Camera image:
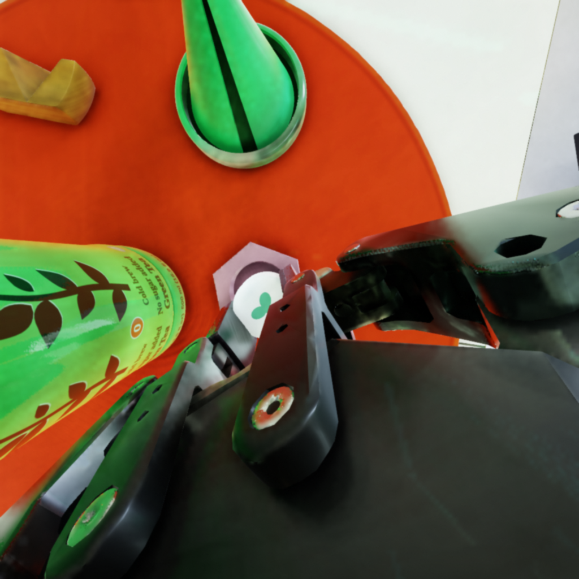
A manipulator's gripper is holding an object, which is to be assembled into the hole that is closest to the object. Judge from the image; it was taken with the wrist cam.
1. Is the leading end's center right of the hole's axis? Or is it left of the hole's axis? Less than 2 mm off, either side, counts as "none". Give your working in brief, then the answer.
Leading end at (267,300), hole at (259,291)
Gap along the axis ≈ 3.8 mm
Pushed straight in, it lands at (268,299)
Its miss has a component of 9.3 px right
Scale that way ≈ 1.87 px/mm
Offset = 9.3 / 1.87 = 5.0 mm
Answer: right
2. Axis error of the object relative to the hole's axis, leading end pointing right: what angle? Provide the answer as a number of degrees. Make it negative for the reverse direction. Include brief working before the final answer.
Leading end at (267,300)
10 mm back along its center line: (266,305)
If it were straight, that would be at (265,303)
The difference has a component of 0.9 px right
At about 2.07 px/mm, that's 0.9 / 2.07 = 0.4 mm
Its back end leans asin(0.4 / 10) = 2° that way, so its leading end points left
Answer: -2
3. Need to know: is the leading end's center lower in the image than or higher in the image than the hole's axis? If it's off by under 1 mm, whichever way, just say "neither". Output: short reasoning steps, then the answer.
Leading end at (267,300), hole at (259,291)
Gap along the axis ≈ 3.8 mm
Pushed straight in, it lands at (268,299)
Its miss has a component of 7.9 px down in the image
Scale that way ≈ 1.87 px/mm
Offset = 7.9 / 1.87 = 4.2 mm
Answer: lower
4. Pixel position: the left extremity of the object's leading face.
(238,300)
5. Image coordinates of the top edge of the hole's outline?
(258,261)
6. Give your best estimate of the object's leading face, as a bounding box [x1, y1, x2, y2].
[238, 271, 297, 328]
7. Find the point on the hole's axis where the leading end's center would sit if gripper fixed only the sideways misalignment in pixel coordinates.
(258,292)
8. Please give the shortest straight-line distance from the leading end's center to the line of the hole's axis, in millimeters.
6.5 mm
